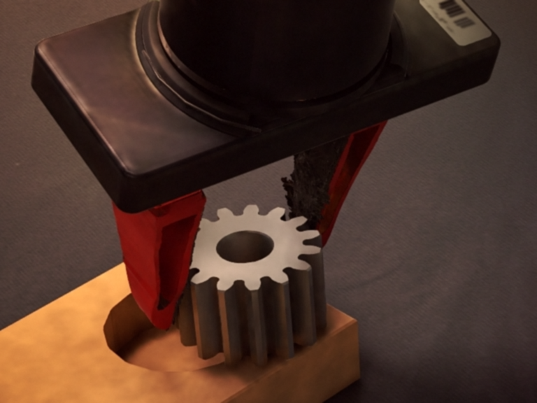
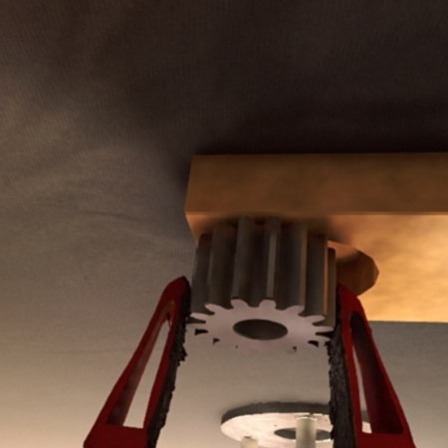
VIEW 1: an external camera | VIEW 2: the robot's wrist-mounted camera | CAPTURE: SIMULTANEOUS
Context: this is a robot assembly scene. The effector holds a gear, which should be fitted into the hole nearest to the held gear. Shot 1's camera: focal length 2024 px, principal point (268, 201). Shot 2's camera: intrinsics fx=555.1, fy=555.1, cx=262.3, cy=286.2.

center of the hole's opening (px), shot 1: (181, 323)
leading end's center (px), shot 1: (252, 321)
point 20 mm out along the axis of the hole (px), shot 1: (175, 264)
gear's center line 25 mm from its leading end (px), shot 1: (245, 247)
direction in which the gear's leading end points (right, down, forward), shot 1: [0.07, 0.84, 0.54]
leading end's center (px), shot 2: (265, 253)
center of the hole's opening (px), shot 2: (310, 274)
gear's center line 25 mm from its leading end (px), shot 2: (260, 329)
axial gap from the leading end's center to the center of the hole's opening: 0.6 mm
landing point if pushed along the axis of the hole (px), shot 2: (265, 251)
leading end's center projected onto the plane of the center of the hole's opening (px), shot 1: (252, 323)
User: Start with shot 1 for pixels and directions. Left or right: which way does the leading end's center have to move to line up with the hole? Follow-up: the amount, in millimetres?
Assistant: left, 19.5 mm
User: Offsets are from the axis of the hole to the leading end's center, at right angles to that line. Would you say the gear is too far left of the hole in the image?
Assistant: No
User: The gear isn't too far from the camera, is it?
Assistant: No, it isn't.
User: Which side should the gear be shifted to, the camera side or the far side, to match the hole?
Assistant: The far side, 3.3 mm.
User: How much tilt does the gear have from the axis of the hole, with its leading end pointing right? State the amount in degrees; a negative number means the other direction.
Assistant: 0
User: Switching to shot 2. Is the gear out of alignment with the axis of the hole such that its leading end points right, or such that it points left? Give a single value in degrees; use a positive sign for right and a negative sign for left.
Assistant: 0
